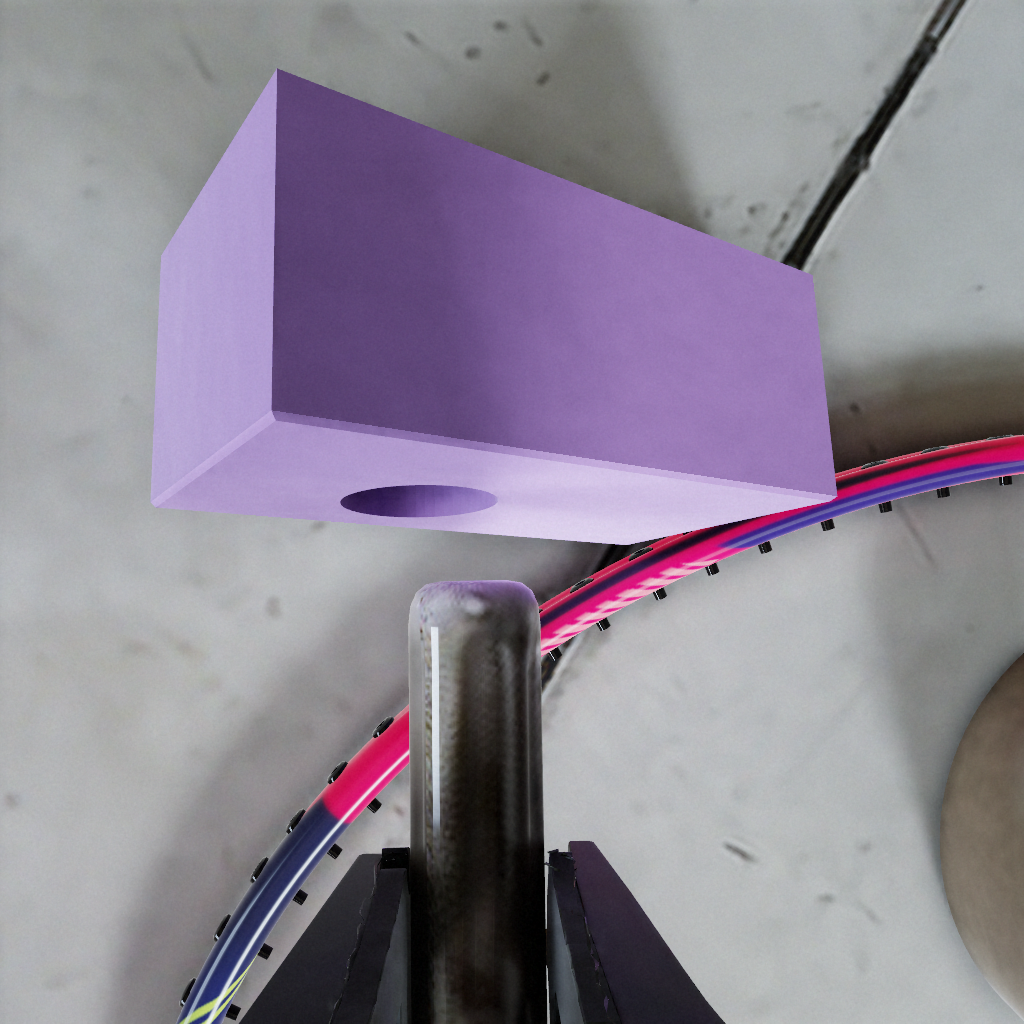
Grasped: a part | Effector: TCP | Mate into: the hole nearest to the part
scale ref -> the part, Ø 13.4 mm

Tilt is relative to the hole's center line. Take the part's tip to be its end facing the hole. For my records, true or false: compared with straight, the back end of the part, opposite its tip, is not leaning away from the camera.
False

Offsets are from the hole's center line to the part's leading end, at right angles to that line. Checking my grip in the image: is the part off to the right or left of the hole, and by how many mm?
Right, 5 mm

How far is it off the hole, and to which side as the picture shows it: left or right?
5 mm to the right

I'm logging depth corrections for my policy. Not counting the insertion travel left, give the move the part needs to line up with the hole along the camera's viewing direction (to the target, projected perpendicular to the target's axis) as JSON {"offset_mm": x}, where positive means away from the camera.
{"offset_mm": 5}

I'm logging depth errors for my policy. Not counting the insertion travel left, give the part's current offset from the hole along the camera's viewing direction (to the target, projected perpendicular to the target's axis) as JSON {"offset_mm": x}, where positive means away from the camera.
{"offset_mm": -5}

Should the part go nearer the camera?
No
